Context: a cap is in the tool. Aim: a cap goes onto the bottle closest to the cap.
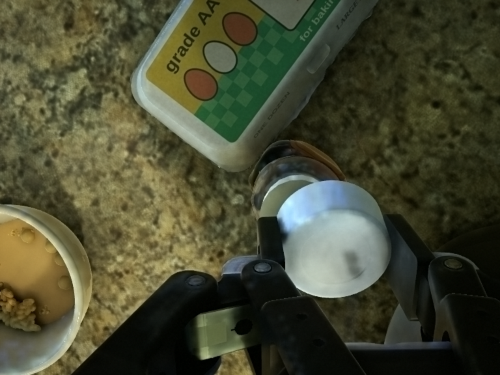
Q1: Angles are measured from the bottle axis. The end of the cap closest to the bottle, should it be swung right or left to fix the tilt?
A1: It should be swung right.
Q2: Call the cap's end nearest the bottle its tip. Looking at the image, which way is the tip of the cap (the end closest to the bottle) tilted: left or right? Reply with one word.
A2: left
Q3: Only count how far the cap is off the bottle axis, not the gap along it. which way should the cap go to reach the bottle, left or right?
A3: left
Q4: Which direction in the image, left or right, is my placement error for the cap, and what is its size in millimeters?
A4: Right, 11.5 mm
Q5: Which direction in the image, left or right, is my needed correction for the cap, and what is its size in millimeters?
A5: Left, 11.5 mm
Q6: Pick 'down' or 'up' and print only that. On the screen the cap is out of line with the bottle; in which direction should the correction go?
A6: down
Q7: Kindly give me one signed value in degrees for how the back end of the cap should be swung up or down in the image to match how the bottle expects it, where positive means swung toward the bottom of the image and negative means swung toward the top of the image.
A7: -20°
